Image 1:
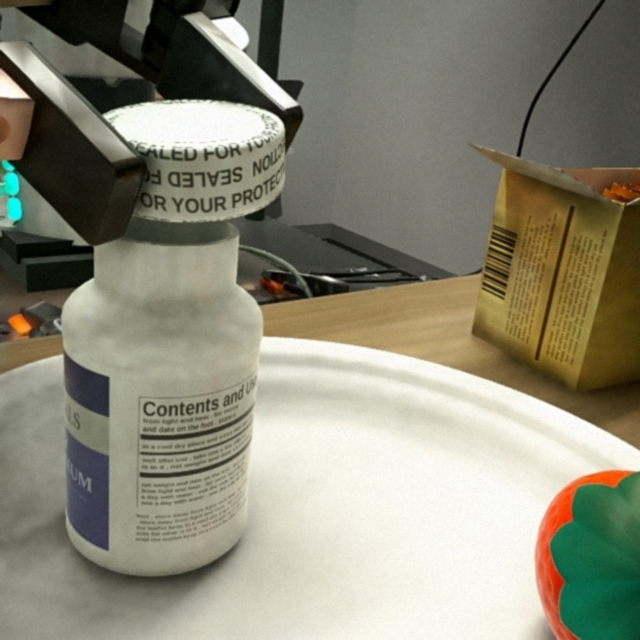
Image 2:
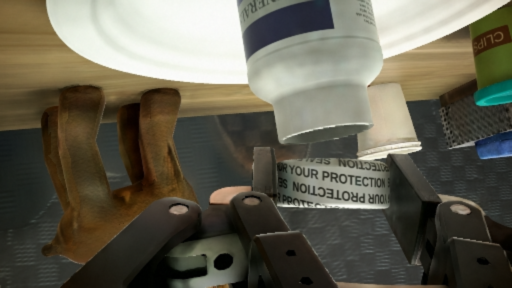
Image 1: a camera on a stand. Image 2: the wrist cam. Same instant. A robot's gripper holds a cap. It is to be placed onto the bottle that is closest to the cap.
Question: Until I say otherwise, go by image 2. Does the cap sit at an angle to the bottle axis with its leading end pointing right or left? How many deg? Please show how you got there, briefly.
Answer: Leading end at (330, 162)
10 mm back along its center line: (330, 191)
If it were straight, that would be at (335, 191)
The difference has a component of 5.0 px left
At about 2.93 px/mm, that's 5.0 / 2.93 = 1.7 mm
Its back end leans asin(1.7 / 10) = 10° that way, so its leading end points right
Answer: Right, 10°

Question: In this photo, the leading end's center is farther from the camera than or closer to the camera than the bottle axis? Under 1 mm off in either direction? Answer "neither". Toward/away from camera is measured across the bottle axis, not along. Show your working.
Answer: Image 2: leading end at (330, 162), bottle at (325, 134)
Image 1: leading end at (193, 191), bottle at (168, 226)
Let g be the gap along the axis, d the offset away from image 2's camera, and s the offset to the right in image 2
s ≈ -0.2 mm
In image 2 it looks 9.9 mm out along the axis: 0.99 g + 0.14 d = 9.9
In image 1 it looks 5.1 mm across the axis (right is positive): 0.81 d + 0.58 s = 5.1
Solving: g = 9.1 mm, d = 6.4 mm
Answer: Farther
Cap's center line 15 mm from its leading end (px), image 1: (189, 122)
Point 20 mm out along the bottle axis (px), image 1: (171, 135)
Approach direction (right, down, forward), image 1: [-0.11, 0.93, 0.36]
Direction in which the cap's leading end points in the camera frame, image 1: [-0.03, 0.87, 0.50]
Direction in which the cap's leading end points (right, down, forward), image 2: [0.02, -0.99, 0.12]
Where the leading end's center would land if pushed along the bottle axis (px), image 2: (325, 137)
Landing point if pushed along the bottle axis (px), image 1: (191, 231)

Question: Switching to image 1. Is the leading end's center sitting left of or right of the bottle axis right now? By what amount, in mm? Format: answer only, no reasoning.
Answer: Right, 5.2 mm

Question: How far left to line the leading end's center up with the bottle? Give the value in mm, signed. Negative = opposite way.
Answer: 5.2

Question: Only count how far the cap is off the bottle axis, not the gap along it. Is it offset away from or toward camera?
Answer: Toward

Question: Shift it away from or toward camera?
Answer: Away
